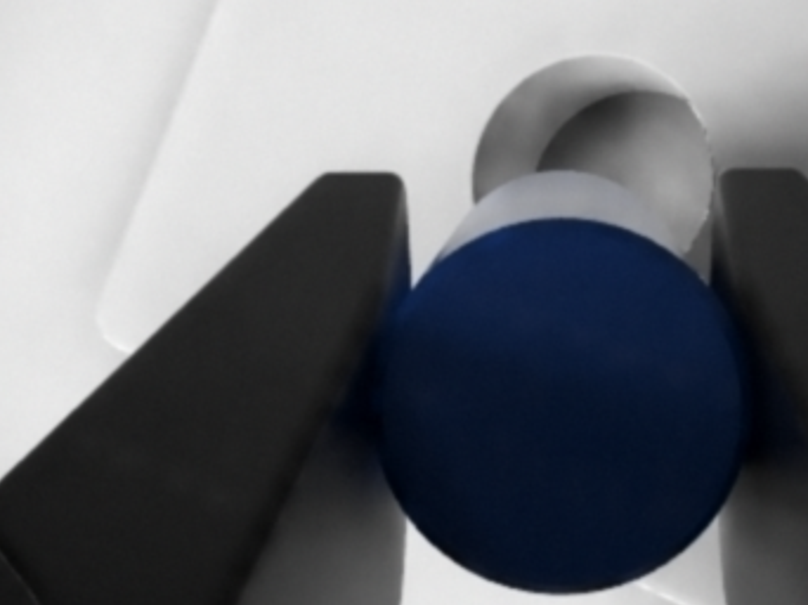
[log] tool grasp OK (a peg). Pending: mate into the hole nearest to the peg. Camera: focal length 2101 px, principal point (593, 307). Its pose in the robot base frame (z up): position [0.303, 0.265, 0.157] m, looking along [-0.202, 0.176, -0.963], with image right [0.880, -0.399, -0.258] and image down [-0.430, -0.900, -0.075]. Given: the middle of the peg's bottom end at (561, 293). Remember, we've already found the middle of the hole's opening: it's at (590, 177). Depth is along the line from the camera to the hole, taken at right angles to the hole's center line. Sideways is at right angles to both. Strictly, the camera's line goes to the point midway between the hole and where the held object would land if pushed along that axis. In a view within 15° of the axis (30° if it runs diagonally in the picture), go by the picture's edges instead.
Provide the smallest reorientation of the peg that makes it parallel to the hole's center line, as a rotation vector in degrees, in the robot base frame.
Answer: [-16, -10, 0]
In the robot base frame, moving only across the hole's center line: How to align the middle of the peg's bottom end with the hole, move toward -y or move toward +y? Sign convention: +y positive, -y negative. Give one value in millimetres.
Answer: +7.6
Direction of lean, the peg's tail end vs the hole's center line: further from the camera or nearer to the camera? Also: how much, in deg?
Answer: nearer, 19°
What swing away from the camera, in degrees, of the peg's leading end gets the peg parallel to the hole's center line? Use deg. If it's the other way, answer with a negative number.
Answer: -19
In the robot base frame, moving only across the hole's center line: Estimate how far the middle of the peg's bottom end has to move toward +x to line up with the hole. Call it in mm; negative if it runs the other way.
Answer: +3.7
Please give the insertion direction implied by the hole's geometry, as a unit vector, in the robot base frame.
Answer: [0.00, 0.00, -1.00]
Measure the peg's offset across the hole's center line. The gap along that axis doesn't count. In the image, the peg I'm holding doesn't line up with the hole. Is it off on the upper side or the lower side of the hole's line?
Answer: lower
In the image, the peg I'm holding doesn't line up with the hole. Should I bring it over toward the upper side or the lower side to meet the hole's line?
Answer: upper
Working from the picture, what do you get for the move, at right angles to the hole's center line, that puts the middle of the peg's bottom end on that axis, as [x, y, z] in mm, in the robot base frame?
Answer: [3.7, 7.6, 0.0]
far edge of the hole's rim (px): (481, 134)
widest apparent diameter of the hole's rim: 247 px
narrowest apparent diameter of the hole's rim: 233 px
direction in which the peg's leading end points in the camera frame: [-0.02, -0.11, 0.99]
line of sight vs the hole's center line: 17°
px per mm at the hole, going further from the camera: 14.0
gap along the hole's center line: 6.4 mm
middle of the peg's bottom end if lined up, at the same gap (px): (565, 164)
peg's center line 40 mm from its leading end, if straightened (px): (327, 223)
